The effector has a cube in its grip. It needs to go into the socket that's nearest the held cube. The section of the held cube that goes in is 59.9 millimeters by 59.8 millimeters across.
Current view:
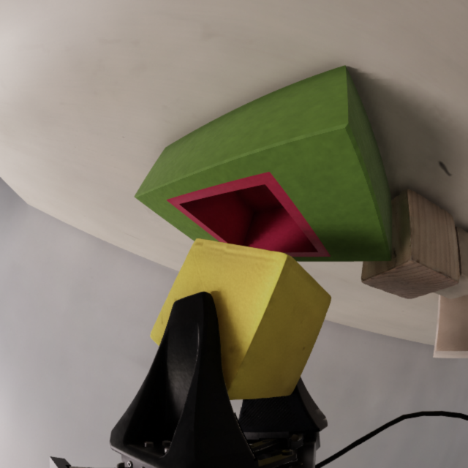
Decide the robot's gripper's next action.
Tilt the cube's back end 5° right and 7° towards the camera, pivoting on its leading end. Move the cube 16.1 mm left and 3.5 mm towards the camera. Then guide it straight in.
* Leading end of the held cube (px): (266, 269)
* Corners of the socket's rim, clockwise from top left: (178, 204), (264, 183), (318, 252), (240, 252)
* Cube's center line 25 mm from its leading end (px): (248, 311)
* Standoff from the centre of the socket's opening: 18.9 mm
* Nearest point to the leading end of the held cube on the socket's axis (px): (238, 258)
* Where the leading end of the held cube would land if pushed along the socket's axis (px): (275, 238)
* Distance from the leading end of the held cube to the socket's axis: 16.5 mm
